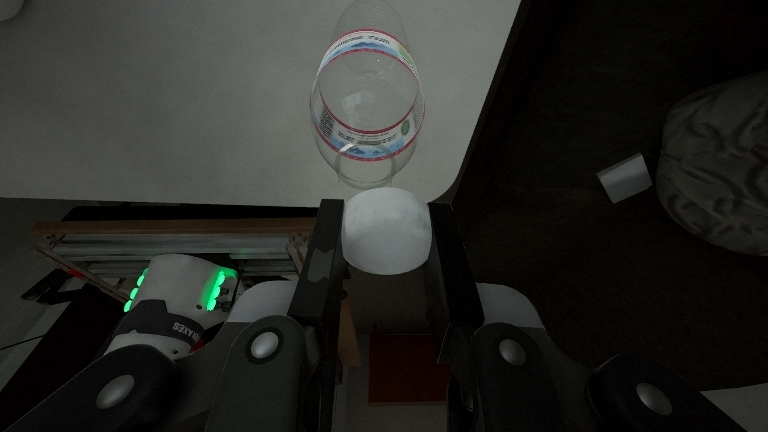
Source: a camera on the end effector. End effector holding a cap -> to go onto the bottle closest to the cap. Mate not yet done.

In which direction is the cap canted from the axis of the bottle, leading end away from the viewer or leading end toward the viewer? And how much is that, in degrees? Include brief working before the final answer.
Leading end at (386, 220)
10 mm back along its center line: (386, 246)
If it were straight, that would be at (387, 247)
The difference has a component of 1.1 px toward the viewer
At about 1.94 px/mm, that's 1.1 / 1.94 = 0.6 mm
Its back end leans asin(0.6 / 10) = 3° that way, so its leading end points away from the viewer
Answer: Away, 3°
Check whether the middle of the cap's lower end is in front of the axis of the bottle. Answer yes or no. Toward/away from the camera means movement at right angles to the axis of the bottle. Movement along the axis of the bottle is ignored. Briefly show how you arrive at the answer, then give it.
Leading end at (386, 220), bottle at (365, 183)
Gap along the axis ≈ 29.9 mm
Pushed straight on, it lands at (384, 162)
Its miss has a component of 21.7 px toward the viewer
Scale that way ≈ 1.9 px/mm
Offset = 21.7 / 1.9 = 11.4 mm
Answer: Yes
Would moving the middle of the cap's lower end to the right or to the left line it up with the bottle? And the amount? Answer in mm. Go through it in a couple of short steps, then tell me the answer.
Leading end at (386, 220), bottle at (365, 183)
Gap along the axis ≈ 29.9 mm
Pushed straight on, it lands at (384, 162)
Its miss has a component of 19.1 px to the right
Scale that way ≈ 2.45 px/mm
Offset = 19.1 / 2.45 = 7.8 mm
Answer: Left, 7.8 mm
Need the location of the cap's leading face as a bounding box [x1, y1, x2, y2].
[341, 186, 431, 247]
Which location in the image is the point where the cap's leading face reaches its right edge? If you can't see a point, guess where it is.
(430, 222)
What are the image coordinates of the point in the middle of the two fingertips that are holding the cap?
(385, 226)
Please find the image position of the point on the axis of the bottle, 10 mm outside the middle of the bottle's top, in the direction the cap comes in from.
(364, 200)
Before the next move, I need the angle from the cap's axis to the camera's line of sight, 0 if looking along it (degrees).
47°
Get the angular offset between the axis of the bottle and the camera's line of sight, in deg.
42°
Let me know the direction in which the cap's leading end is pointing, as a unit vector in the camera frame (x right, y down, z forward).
[0.01, -0.72, 0.69]
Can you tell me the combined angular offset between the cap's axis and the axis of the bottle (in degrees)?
4°
